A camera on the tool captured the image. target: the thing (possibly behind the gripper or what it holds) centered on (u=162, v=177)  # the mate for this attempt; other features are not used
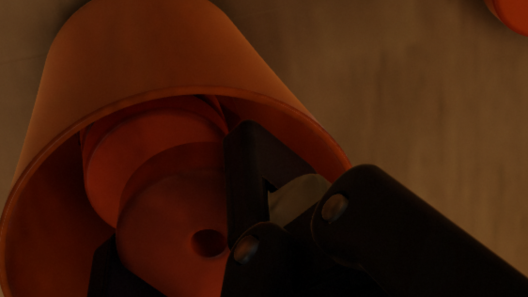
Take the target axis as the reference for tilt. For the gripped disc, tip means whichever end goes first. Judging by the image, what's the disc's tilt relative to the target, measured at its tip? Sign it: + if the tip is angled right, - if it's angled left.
9°
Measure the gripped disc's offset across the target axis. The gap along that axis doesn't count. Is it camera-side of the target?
Yes.
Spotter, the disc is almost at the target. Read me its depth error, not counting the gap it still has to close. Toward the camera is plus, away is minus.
+9 mm
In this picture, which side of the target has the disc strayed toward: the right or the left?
It has strayed toward the right.
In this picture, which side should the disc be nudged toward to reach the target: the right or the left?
It should be nudged toward the left.
